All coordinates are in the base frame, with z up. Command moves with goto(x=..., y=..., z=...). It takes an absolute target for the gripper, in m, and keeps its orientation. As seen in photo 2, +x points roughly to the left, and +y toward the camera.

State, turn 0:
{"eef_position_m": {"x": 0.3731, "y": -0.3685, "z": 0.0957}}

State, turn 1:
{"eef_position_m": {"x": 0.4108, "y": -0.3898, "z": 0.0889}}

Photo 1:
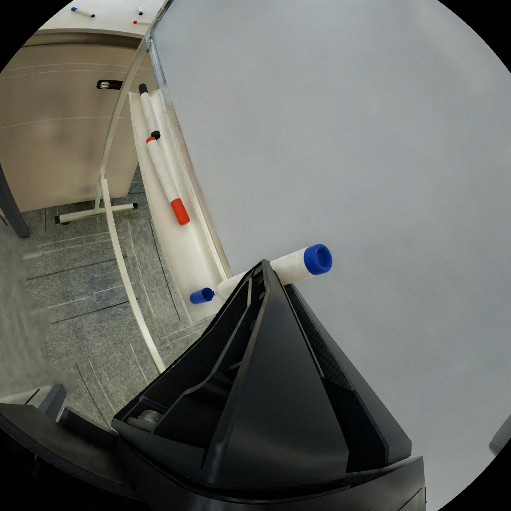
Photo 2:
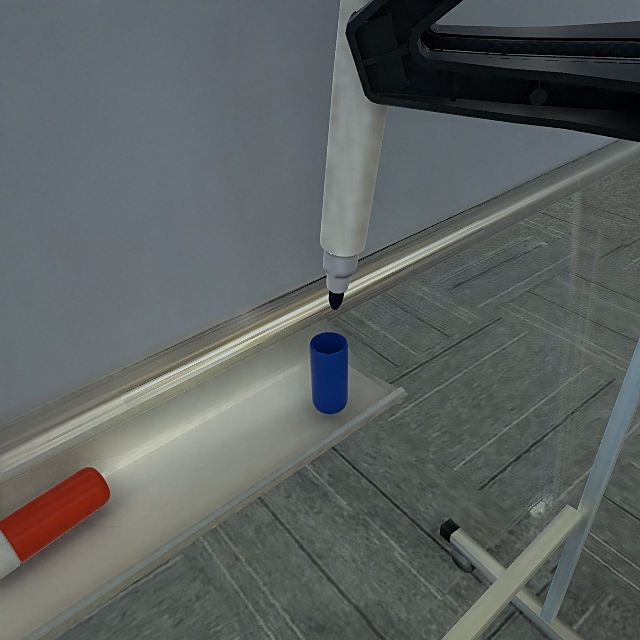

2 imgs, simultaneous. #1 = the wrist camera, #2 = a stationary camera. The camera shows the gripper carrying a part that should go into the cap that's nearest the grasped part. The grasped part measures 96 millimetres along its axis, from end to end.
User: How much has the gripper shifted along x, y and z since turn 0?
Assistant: {"x": 0.0377, "y": -0.0213, "z": -0.0068}

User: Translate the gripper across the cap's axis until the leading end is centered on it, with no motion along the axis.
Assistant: goto(x=0.4123, y=-0.3909, z=0.0889)
